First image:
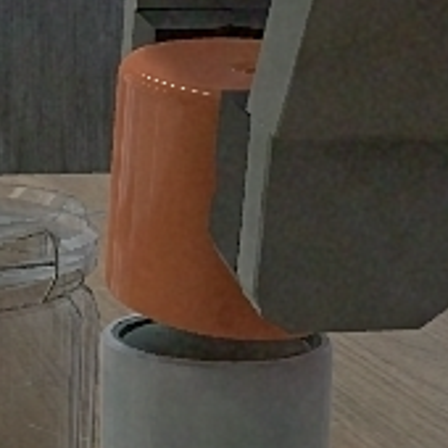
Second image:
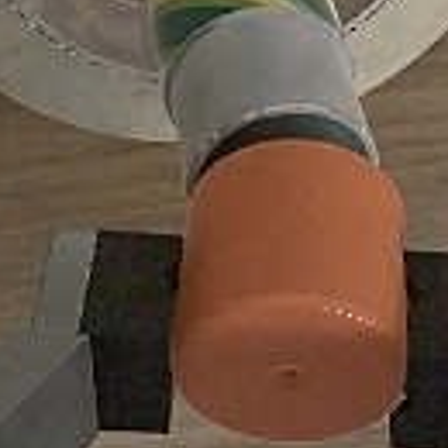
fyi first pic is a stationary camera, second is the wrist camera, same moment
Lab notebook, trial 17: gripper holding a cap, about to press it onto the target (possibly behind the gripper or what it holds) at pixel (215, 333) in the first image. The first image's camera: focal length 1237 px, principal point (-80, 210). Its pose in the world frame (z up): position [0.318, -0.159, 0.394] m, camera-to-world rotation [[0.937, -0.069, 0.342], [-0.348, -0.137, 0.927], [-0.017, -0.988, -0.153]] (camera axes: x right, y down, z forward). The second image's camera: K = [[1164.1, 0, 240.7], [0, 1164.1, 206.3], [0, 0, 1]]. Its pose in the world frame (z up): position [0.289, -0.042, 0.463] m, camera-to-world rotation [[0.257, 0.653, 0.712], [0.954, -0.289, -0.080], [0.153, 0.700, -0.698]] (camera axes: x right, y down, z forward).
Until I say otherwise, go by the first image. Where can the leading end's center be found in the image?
(228, 284)
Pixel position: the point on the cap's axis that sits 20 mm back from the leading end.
(246, 106)
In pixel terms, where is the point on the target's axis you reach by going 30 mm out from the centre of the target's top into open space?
(220, 54)
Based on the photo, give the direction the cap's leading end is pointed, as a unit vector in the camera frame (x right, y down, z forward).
[-0.01, 0.93, 0.35]
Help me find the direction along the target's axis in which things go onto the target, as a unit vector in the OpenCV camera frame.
[0.02, 0.99, 0.15]
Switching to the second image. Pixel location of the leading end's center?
(295, 218)
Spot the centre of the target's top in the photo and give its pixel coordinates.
(283, 181)
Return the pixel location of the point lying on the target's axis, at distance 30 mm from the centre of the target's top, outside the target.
(333, 372)
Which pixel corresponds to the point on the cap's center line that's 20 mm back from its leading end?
(291, 348)
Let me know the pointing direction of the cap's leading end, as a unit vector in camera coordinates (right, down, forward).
[0.06, -0.71, 0.70]
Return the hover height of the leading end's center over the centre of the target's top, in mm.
5.2 mm
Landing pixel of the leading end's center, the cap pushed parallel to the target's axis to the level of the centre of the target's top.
(287, 189)
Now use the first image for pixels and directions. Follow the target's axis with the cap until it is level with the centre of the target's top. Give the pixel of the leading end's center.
(227, 331)
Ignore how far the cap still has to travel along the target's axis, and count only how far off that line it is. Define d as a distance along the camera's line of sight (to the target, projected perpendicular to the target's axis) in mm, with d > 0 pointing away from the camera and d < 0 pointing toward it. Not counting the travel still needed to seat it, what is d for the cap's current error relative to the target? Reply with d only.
1.1
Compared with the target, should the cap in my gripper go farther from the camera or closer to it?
It should go closer to the camera.
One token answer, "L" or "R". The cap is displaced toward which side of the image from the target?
R
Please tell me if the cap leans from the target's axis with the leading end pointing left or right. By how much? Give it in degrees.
Left, 4.1°
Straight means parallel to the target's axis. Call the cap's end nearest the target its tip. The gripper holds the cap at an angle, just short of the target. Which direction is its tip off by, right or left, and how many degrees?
Left, 4.1 degrees
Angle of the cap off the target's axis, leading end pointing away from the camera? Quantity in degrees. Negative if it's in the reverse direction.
11.3
